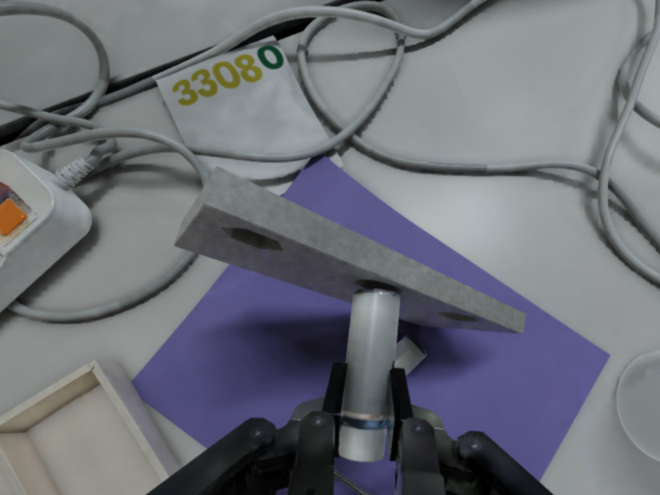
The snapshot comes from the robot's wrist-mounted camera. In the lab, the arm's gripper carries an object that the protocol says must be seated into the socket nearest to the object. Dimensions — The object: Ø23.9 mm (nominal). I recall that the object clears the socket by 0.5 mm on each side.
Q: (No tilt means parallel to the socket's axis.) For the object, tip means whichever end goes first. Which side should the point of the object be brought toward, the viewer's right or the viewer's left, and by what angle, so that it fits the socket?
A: The viewer's right, 7°
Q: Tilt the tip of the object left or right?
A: Right
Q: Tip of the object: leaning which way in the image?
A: Left
